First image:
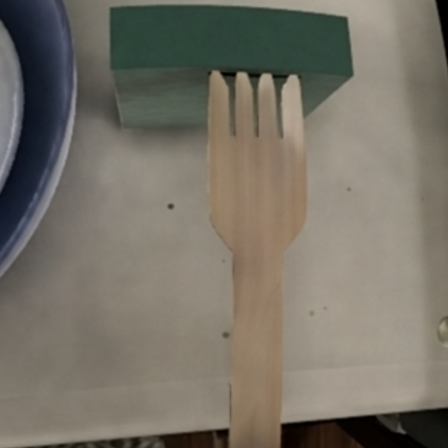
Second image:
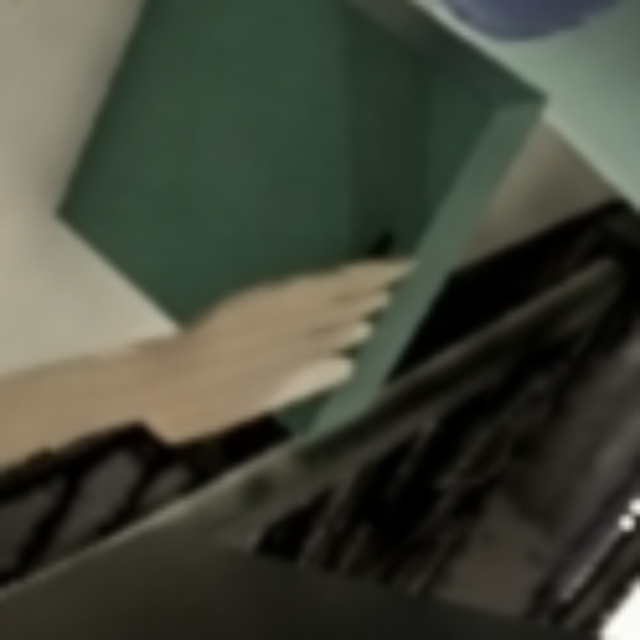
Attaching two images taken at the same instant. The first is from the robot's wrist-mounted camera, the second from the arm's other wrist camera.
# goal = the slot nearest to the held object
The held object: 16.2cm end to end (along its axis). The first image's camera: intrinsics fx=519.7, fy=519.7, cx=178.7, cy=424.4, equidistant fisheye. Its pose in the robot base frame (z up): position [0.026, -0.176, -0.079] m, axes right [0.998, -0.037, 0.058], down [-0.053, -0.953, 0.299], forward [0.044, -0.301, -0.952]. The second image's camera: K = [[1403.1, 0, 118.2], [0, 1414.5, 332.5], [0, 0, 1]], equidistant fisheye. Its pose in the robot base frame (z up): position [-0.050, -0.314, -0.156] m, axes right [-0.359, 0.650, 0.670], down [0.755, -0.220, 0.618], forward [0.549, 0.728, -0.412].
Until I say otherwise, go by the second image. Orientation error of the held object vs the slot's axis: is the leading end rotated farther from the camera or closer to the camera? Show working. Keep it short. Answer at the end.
Leading end at [377, 315]
50 mm back along its center line: [176, 373]
If it were straight, that would be at [193, 392]
The difference has a component of 8.7 px farther from the camera
At about 5.44 px/mm, that's 8.7 / 5.44 = 1.6 mm
Its back end leans asin(1.6 / 50) = 2° that way, so its leading end points closer to the camera
Final answer: Closer
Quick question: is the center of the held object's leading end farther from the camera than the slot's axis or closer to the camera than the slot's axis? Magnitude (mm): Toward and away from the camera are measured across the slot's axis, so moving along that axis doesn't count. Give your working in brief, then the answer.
The second image: leading end at [377, 315], slot at [350, 295]
The first image: leading end at [254, 73], slot at [254, 75]
Let g be the gap along the axis, d the offset away from the second image's camera, and s the offset downward in the second image
s ≈ 4.7 mm
In the second image it looks -3.1 mm out along the axis: 0.56 g + 0.83 d - 0.01 s = -3.1
In the first image it looks -0.7 mm out along the axis: 0.94 g + 0.25 d - 0.25 s = -0.7
Solving: g = 1.8 mm, d = -4.9 mm
Final answer: 4.9 mm closer
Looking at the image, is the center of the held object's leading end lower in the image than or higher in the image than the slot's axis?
Lower
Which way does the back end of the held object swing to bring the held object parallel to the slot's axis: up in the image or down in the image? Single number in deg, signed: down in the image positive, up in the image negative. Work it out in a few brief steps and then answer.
Leading end at [377, 315]
50 mm back along its center line: [176, 373]
If it were straight, that would be at [193, 392]
The difference has a component of 23.5 px up in the image
At about 7.3 px/mm, that's 23.5 / 7.3 = 3.2 mm
Its back end leans asin(3.2 / 50) = 4° that way, so its leading end points down in the image
Final answer: 4
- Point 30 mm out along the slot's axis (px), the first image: [259, 169]
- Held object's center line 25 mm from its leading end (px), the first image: [256, 155]
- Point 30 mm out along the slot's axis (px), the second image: [247, 335]
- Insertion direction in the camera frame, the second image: [0.65, -0.22, 0.73]
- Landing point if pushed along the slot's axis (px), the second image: [382, 313]
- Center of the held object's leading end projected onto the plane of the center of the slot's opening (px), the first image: [254, 67]
